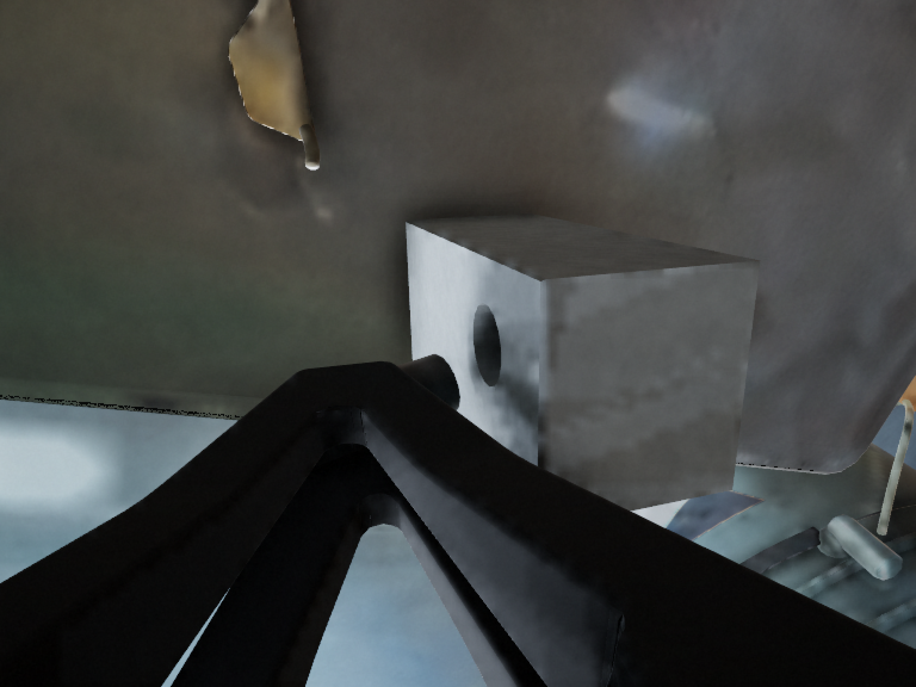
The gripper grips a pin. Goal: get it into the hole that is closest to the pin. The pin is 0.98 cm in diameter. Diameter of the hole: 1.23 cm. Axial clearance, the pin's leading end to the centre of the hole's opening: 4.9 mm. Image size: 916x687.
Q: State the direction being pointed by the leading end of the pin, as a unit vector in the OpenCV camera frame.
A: [0.86, -0.28, 0.43]

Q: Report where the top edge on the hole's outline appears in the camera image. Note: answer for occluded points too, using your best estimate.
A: (481, 303)

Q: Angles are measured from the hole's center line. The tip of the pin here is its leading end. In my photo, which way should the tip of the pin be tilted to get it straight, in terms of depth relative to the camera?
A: Toward the camera

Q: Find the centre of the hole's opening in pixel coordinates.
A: (486, 345)

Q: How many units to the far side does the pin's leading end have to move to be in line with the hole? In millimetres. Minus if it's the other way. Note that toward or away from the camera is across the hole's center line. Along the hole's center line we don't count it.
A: -7.5

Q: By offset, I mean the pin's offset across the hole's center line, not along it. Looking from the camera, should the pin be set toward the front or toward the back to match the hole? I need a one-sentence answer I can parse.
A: It should be set toward the front.

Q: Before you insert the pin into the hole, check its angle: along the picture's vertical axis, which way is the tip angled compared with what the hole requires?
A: Up

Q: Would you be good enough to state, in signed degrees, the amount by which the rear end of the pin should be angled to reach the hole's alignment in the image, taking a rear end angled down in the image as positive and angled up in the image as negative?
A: -11°

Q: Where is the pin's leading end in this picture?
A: (445, 382)

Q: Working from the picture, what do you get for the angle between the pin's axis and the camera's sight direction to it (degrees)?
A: 67 degrees

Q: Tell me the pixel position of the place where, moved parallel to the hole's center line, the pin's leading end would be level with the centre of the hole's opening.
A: (475, 378)

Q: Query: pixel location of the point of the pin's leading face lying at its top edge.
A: (436, 352)
